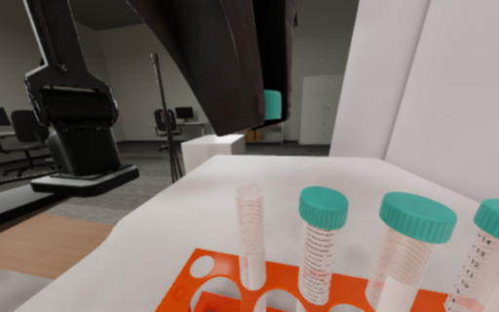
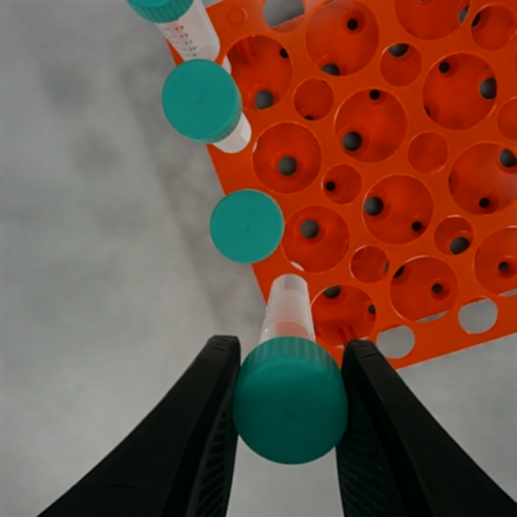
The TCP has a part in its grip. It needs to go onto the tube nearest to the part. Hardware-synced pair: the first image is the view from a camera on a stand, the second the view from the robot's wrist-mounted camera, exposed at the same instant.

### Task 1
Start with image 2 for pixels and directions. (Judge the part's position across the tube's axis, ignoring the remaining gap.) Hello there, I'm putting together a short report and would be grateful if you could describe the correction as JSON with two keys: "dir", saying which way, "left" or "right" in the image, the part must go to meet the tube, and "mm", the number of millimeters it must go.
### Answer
{"dir": "left", "mm": 0.7}
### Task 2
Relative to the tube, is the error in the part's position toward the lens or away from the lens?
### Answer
Toward the lens
